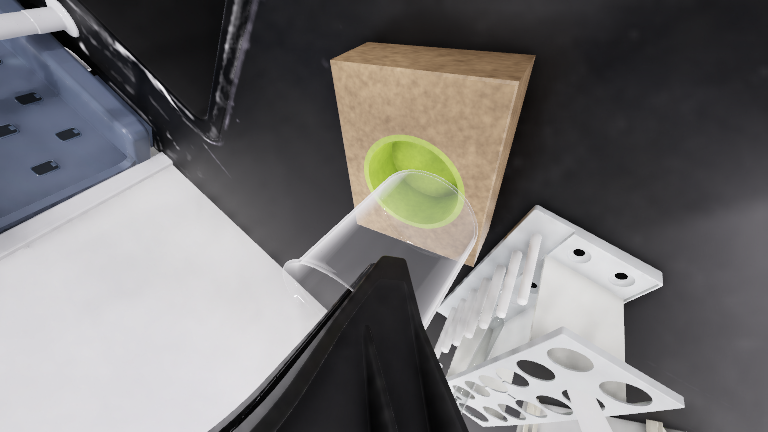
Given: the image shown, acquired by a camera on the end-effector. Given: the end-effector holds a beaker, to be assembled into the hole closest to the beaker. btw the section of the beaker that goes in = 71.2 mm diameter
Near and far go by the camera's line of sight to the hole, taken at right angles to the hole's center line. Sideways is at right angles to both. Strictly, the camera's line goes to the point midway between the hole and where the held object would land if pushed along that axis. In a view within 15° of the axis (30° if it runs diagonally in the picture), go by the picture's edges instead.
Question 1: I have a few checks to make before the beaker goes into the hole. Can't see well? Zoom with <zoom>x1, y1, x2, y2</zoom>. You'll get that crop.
<zoom>350, 60, 600, 310</zoom>
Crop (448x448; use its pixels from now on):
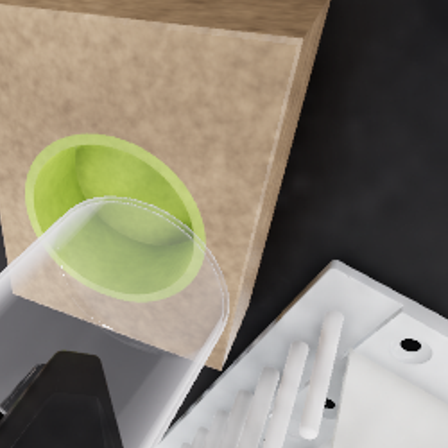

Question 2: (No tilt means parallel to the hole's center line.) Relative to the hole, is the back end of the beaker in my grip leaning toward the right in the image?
No

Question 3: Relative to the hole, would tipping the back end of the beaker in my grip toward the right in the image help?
Yes

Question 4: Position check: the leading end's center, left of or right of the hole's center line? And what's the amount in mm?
21 mm right

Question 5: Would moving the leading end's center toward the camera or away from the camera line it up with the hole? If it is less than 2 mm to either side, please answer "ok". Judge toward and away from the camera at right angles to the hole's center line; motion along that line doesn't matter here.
Away

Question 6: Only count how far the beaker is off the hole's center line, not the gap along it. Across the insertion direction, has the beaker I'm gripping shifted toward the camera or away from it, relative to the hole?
It has shifted toward the camera.
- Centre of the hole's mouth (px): [108, 226]
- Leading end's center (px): [137, 278]
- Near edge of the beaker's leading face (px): [184, 220]
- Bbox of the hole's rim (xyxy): [33, 145, 193, 294]
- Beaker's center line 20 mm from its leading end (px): [110, 311]
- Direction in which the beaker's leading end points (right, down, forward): [0.55, -0.58, 0.60]
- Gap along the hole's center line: 23 mm
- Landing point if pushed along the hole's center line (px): [160, 242]
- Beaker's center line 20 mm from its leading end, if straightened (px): [114, 313]
